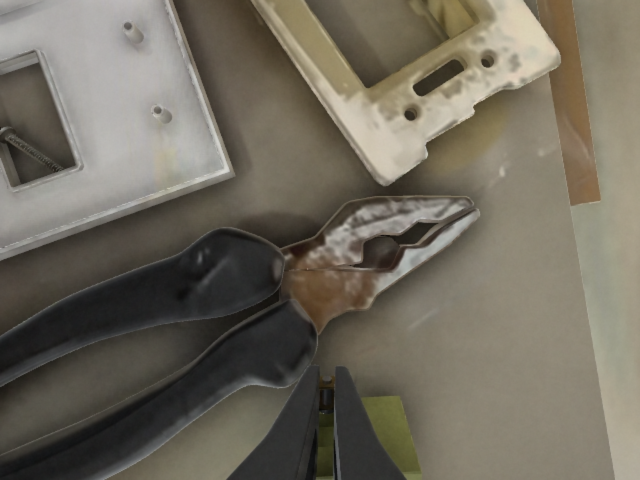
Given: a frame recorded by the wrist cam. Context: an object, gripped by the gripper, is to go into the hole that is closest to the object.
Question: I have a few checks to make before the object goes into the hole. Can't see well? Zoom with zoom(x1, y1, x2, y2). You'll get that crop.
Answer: zoom(260, 330, 410, 480)
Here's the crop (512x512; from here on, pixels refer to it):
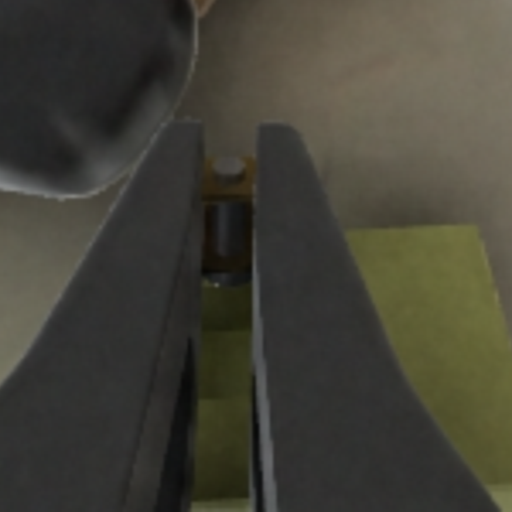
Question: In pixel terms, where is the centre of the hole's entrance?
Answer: (231, 338)
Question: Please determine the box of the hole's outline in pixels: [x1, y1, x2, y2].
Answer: [167, 281, 302, 401]
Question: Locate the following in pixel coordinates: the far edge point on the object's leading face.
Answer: (229, 257)
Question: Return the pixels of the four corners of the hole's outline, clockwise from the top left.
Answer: (167, 288), (288, 281), (302, 393), (169, 401)
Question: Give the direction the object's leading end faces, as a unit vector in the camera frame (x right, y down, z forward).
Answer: [0.01, 0.98, 0.22]
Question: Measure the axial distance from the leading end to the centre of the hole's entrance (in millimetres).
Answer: 11.5 mm
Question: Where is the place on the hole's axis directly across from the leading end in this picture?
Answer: (230, 245)
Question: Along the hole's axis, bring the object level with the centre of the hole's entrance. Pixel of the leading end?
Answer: (231, 371)
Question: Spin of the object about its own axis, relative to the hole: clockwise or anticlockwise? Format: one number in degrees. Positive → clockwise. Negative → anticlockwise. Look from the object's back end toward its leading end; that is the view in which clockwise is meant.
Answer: 0
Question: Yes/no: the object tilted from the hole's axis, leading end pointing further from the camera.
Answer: No
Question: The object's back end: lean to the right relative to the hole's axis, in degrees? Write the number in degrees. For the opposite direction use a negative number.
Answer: 0
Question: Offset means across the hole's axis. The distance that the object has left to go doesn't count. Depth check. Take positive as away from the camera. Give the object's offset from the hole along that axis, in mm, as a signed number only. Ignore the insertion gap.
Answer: -3.2
